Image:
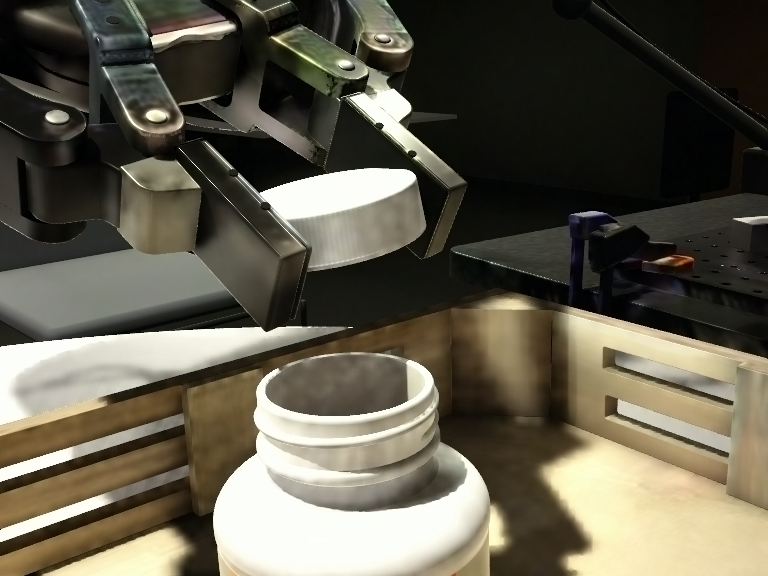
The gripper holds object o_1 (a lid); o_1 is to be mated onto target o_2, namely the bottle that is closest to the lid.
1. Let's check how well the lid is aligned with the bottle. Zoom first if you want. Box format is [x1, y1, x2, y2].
[160, 130, 520, 490]
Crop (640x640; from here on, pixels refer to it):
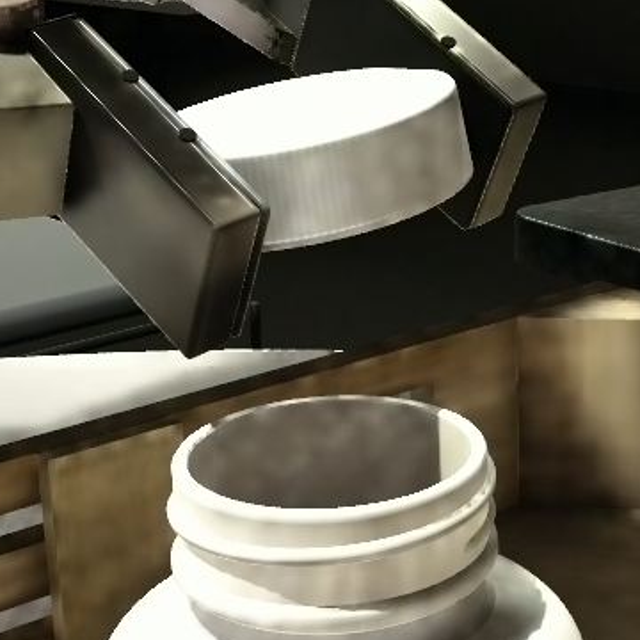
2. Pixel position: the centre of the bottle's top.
x=329, y=448
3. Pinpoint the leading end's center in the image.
x=312, y=198
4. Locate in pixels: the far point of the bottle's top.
x=326, y=394
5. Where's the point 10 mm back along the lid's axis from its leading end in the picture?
x=296, y=119
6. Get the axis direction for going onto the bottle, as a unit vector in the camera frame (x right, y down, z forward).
[0.03, 0.96, 0.27]
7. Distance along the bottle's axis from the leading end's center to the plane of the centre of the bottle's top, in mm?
22 mm
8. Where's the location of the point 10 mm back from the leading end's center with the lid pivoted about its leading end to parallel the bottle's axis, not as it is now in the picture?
x=308, y=117
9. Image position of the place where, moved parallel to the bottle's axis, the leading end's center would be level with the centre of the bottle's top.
x=320, y=369
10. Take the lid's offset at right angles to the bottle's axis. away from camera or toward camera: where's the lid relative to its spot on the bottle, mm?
away from camera, 27 mm
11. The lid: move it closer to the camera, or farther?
Closer
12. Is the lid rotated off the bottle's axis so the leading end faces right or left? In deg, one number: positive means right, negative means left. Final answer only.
9
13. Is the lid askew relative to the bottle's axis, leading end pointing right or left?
right
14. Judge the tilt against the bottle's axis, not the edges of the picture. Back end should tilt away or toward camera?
away
